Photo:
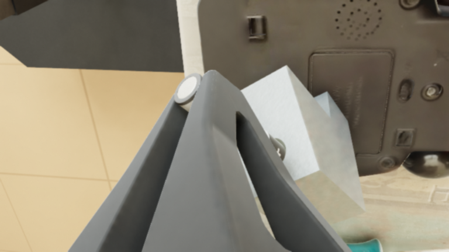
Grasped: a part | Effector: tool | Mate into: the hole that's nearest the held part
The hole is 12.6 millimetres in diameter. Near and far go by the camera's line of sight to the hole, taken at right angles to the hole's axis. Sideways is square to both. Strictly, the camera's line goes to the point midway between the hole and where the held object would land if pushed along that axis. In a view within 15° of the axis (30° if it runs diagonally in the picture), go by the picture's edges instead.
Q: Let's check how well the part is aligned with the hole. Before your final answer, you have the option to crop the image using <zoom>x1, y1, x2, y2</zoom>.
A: <zoom>220, 120, 340, 240</zoom>
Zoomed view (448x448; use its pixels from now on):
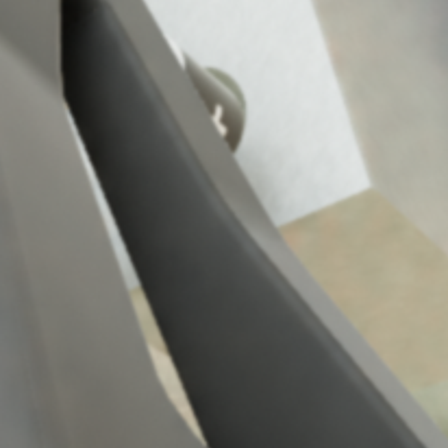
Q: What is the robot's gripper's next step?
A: Tilt the part's tail end 8 degrees toward the viewer, pivoting on its leading end. Shift the part 9 mm away from the viewer. Then guide it straight in.
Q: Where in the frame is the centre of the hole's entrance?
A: [189, 124]
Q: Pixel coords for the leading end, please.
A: [206, 144]
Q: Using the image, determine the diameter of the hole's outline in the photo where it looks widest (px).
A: 126
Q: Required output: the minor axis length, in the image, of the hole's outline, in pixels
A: 100
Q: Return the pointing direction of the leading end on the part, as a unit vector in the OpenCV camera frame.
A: [0.63, 0.50, 0.60]
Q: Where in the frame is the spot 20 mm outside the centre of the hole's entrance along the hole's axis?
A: [84, 38]
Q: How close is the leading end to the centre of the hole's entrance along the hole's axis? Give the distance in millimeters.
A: 8 mm
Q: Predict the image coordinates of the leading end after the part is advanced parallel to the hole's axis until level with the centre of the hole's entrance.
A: [243, 174]
